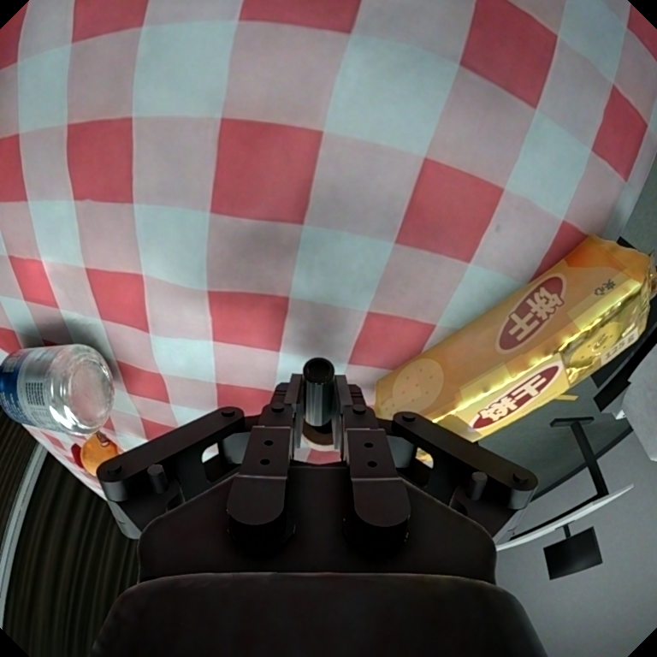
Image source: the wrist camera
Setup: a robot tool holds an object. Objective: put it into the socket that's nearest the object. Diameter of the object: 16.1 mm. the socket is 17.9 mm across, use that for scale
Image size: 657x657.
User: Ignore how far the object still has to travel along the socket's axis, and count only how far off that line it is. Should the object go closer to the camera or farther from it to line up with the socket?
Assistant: Farther
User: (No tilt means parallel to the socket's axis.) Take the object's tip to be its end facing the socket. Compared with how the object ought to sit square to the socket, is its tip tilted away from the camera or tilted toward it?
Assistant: Toward it
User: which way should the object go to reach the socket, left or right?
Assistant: right
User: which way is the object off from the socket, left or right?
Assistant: left
